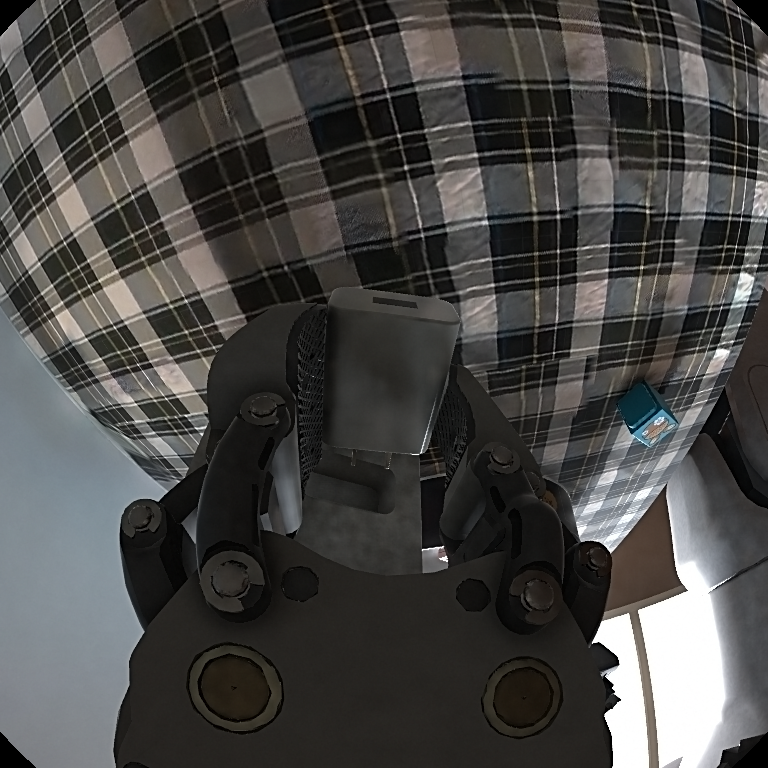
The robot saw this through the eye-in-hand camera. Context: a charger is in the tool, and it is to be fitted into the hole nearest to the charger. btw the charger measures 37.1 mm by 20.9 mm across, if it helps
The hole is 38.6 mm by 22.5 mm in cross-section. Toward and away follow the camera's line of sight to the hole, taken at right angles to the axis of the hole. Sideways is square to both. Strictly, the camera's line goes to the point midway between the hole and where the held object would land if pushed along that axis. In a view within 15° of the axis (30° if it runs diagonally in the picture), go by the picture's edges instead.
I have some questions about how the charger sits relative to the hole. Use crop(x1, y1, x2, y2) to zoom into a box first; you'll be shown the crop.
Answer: crop(200, 220, 560, 580)
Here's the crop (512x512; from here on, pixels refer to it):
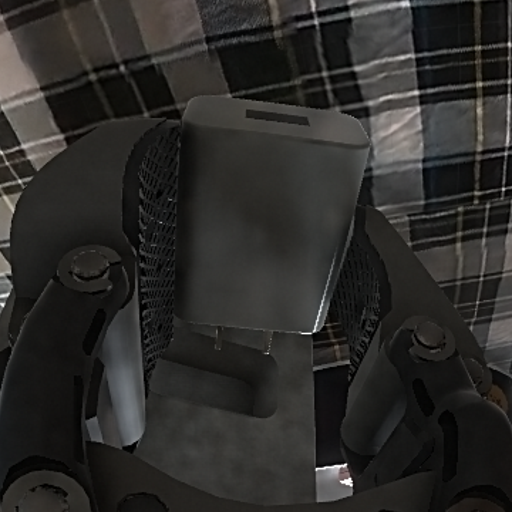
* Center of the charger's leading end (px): (241, 346)
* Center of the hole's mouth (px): (213, 371)
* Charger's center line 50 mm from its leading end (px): (267, 178)
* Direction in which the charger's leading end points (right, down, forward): [-0.13, 0.84, 0.52]
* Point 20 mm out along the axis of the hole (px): (239, 332)
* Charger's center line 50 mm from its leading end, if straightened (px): (330, 217)
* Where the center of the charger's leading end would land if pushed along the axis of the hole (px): (230, 362)
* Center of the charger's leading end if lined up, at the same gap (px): (224, 355)

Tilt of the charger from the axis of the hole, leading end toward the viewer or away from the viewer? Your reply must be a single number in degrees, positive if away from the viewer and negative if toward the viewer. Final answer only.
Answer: -4

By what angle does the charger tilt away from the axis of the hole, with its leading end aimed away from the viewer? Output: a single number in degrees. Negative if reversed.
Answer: -4

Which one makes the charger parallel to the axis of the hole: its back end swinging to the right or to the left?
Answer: Right

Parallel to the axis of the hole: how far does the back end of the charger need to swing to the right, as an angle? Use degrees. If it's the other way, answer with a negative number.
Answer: 18

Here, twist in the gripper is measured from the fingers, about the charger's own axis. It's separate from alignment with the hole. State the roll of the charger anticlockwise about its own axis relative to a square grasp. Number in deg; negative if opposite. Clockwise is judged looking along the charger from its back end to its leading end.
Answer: 1

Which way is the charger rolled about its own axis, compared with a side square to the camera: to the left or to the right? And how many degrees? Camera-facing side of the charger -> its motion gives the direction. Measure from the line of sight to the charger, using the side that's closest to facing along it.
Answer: Right, 5°

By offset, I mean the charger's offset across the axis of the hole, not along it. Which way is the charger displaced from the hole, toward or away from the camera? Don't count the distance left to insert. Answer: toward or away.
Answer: away
